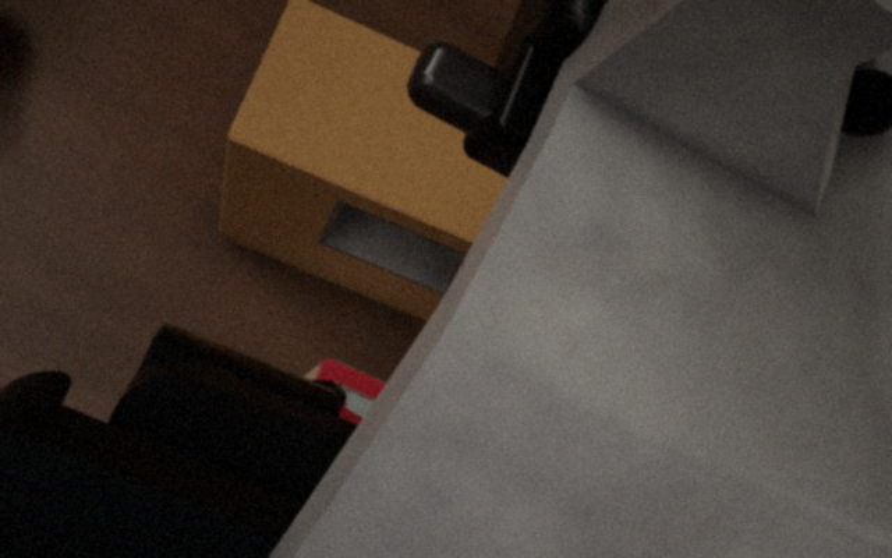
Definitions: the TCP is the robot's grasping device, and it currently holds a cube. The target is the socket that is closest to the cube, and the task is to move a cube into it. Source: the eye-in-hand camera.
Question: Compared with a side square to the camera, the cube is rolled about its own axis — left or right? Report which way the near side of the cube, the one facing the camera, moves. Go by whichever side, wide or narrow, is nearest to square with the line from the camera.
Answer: Right
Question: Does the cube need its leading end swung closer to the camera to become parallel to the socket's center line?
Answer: Yes
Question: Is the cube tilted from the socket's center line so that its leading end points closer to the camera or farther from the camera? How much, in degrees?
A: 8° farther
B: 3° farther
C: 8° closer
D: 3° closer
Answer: A
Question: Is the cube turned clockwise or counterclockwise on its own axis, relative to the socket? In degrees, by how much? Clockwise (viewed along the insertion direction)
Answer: 5° clockwise
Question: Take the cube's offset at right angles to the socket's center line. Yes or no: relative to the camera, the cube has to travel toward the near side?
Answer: No
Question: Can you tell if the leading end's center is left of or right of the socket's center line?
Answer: Right
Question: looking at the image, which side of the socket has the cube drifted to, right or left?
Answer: right
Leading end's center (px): [373, 402]
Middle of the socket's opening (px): [398, 252]
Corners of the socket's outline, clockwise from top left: [343, 204], [482, 262], [444, 293], [323, 243]
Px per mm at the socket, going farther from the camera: 1.3
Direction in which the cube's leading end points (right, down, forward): [0.31, -0.86, 0.42]
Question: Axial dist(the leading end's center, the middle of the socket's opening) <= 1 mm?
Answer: No
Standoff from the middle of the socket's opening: 36.6 mm
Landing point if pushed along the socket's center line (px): [434, 236]
